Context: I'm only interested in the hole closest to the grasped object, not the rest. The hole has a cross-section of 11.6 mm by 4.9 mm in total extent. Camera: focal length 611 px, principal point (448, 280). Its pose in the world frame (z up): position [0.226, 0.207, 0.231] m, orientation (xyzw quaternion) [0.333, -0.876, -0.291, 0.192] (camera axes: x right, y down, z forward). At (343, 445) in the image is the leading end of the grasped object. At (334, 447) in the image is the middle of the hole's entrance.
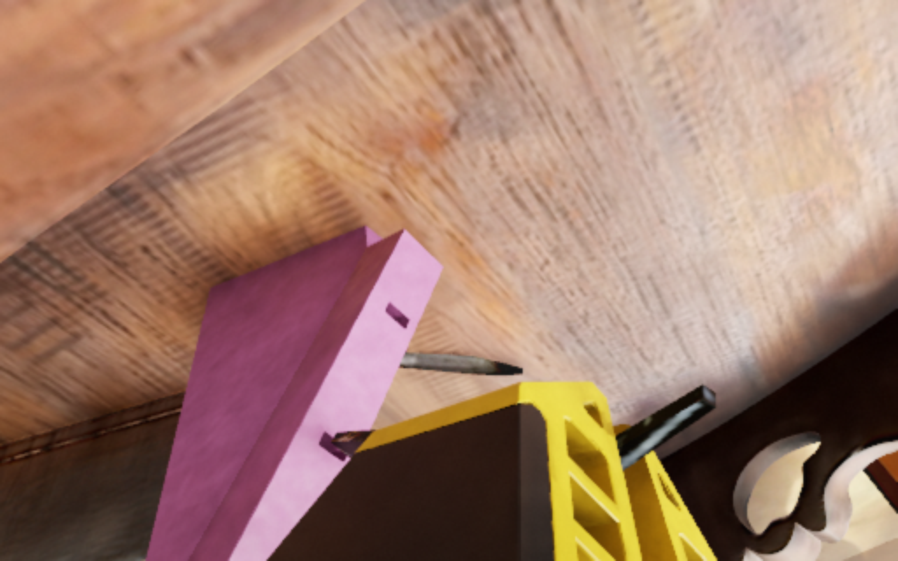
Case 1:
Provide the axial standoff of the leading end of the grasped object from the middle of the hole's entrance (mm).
4.4 mm

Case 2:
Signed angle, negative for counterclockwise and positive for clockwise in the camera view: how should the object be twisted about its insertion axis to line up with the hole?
-6°

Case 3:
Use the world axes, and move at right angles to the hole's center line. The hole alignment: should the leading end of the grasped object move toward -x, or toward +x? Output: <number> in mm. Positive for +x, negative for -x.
0.5

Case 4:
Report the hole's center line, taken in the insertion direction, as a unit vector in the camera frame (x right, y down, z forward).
[-0.69, 0.26, 0.68]

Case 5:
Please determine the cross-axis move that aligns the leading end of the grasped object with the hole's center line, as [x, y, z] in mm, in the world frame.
[0.5, 0.2, 0.3]

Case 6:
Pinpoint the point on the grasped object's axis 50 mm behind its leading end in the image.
(419, 453)

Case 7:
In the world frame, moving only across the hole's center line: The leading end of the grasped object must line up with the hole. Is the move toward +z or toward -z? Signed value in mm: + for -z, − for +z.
-0.3

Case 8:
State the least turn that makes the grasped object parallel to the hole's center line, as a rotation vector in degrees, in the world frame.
[10, -4, -8]

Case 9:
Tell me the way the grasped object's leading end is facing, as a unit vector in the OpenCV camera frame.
[-0.53, 0.18, 0.83]

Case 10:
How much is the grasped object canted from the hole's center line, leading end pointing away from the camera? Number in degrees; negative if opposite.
12

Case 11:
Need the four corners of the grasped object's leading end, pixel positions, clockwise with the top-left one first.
(336, 432), (356, 449), (350, 458), (329, 441)

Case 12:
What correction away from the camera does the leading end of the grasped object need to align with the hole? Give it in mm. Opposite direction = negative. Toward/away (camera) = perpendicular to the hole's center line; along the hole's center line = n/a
-0.6

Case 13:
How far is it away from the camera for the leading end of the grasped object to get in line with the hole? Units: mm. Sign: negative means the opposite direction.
-0.6

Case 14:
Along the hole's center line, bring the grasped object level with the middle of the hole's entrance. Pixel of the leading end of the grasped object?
(335, 446)

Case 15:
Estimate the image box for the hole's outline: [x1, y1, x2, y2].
[317, 431, 350, 462]
